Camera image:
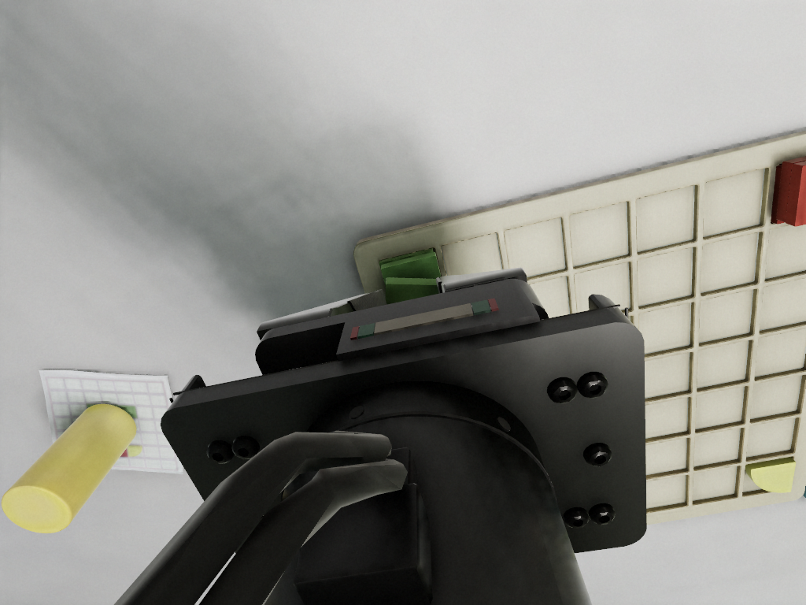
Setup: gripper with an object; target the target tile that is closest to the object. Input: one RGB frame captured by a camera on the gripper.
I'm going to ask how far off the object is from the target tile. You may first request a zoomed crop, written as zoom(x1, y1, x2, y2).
zoom(370, 230, 500, 360)
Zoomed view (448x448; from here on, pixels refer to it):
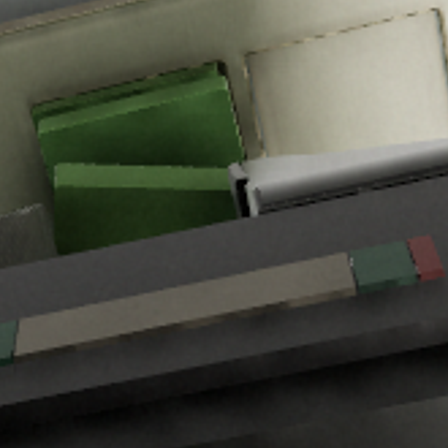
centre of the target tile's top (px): [154, 197]
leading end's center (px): [153, 251]
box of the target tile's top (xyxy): [35, 85, 270, 303]
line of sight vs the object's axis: 33 degrees
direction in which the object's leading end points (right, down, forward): [-0.01, -0.54, 0.84]
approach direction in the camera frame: [0.00, -0.42, 0.91]
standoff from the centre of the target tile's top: 9.7 mm
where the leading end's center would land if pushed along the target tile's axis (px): [151, 220]
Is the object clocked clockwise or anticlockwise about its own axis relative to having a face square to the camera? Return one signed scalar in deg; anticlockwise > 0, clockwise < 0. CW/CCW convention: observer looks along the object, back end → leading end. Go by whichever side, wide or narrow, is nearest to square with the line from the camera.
-5
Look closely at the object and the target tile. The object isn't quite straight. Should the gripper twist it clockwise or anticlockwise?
anticlockwise
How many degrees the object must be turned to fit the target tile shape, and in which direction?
17° counterclockwise
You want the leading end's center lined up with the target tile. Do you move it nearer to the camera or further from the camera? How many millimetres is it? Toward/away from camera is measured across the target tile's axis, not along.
3.1 mm nearer
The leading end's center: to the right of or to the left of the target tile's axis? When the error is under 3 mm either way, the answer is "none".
none
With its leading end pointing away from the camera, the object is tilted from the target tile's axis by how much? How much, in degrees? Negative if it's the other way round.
-8
